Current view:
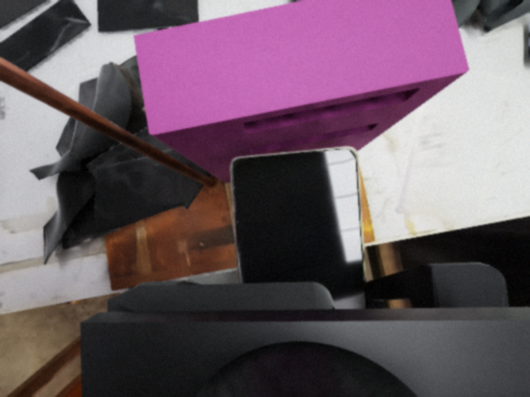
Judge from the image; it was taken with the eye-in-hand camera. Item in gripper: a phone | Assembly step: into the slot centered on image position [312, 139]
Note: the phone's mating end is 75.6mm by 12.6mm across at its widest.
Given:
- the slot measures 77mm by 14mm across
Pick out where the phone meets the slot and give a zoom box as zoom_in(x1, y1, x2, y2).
zoom_in(120, 10, 450, 340)
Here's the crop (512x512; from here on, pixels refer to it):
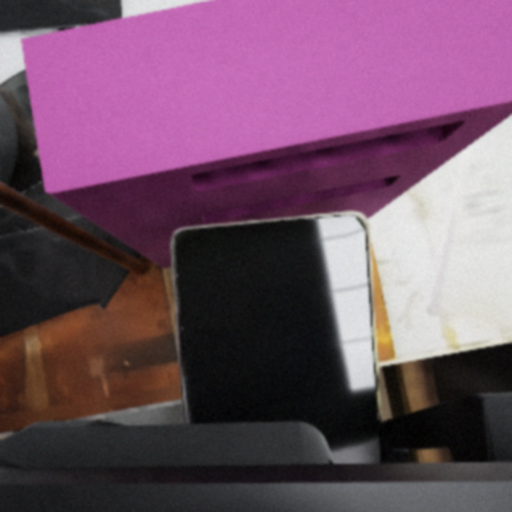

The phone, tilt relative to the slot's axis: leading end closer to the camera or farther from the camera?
Closer

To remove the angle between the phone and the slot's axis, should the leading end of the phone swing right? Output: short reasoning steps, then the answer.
Leading end at [264, 219]
50 mm back along its center line: [273, 347]
If it were straight, that would be at [289, 347]
The difference has a component of 16.6 px left
At about 2.6 px/mm, that's 16.6 / 2.6 = 6.4 mm
Its rear end leans asin(6.4 / 50) = 7° that way, so its leading end points right
=> No

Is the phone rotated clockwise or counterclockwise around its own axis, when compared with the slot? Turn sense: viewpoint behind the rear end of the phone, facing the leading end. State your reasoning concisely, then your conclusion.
Across its leading end, its midline runs from [176, 228] to [358, 210]
Matched to the slot, that would run from [174, 227] to [355, 212]
So it's rolled about 7° counterclockwise
=> Counterclockwise

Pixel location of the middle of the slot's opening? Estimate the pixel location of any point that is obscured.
[298, 200]

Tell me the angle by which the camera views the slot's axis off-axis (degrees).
75 degrees
